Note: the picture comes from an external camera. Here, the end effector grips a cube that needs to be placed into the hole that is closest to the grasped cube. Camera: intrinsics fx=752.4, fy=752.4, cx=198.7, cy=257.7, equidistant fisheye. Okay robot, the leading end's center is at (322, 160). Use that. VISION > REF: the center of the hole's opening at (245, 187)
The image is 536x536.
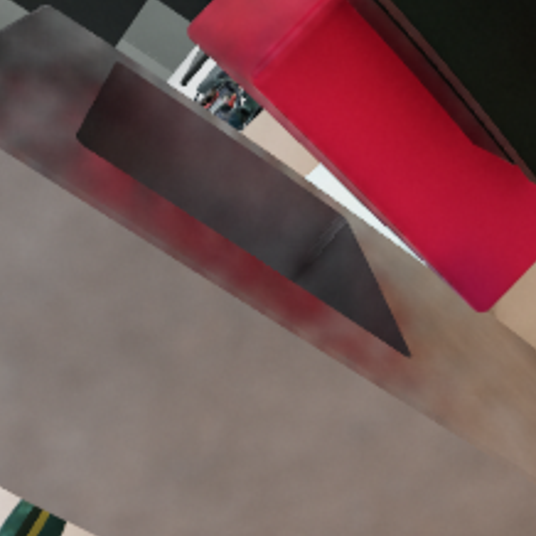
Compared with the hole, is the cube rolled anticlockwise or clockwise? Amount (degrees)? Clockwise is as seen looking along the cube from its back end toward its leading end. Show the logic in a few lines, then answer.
Across its leading end, its midline runs from (207, 50) to (415, 255)
Matched to the hole, that would run from (204, 48) to (422, 261)
So it's rolled about 7° anticlockwise
Answer: 7 deg anticlockwise

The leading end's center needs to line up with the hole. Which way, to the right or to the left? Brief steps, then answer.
Leading end at (322, 160), hole at (245, 187)
Gap along the axis ≈ 10.5 mm
Pushed straight in, it lands at (281, 211)
Its miss has a component of 42.7 px to the right
Scale that way ≈ 6.35 px/mm
Offset = 42.7 / 6.35 = 6.7 mm
Answer: left

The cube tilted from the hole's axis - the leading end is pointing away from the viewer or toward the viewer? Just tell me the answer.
toward

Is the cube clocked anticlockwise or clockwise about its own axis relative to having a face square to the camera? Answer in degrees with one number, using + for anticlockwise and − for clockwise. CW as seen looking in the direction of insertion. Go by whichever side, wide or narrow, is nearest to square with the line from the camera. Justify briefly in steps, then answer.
Across its leading end, its midline runs from (207, 50) to (415, 255)
Square to the camera, that would run from (205, 51) to (435, 273)
So it's rolled about 26° anticlockwise
Answer: 26

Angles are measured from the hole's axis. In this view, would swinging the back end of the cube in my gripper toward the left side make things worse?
No

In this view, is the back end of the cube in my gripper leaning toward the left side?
No
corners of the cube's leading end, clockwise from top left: (181, 31), (249, 80), (484, 321), (362, 206)
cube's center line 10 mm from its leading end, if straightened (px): (361, 110)
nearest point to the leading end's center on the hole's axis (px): (286, 135)
